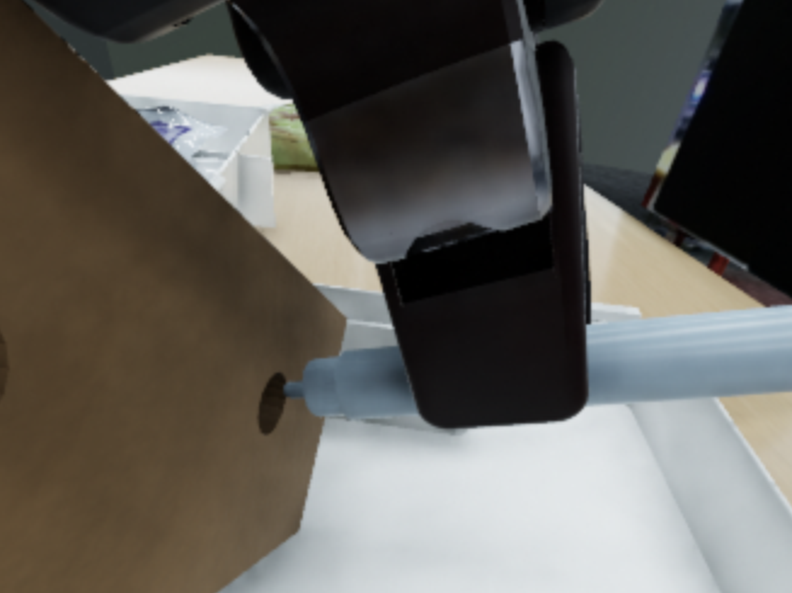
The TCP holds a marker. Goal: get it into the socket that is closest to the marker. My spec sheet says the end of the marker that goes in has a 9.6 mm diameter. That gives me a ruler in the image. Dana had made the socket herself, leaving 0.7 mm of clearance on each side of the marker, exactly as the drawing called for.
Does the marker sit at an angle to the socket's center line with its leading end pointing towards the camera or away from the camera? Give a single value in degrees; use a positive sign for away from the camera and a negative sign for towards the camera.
15
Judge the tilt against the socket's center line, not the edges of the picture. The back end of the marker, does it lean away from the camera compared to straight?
No
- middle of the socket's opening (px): (273, 403)
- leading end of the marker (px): (284, 390)
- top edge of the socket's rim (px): (280, 372)
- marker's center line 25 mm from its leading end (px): (423, 379)
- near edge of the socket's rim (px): (260, 401)
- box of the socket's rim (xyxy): [258, 372, 286, 434]
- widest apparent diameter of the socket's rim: 65 px
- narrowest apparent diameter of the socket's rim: 25 px
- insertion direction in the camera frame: [-0.97, -0.23, 0.12]
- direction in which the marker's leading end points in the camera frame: [-0.93, 0.05, 0.36]
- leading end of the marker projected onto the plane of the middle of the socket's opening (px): (278, 389)
